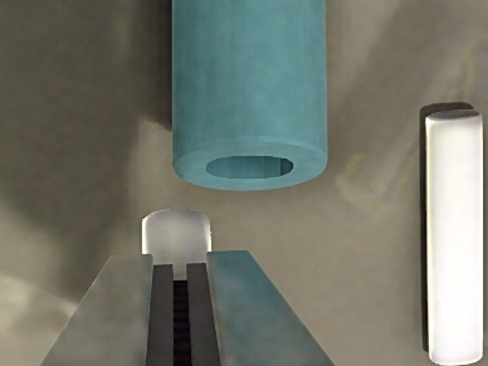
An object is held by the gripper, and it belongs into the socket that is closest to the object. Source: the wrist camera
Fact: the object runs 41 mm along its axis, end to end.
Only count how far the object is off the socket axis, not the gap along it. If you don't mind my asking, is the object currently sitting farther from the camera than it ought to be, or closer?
closer
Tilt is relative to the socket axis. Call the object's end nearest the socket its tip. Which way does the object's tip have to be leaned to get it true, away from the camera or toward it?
Toward
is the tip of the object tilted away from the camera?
yes
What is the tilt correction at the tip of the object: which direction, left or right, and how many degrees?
Right, 2°
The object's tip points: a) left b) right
a
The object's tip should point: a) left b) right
b
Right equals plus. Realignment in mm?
8.7 mm
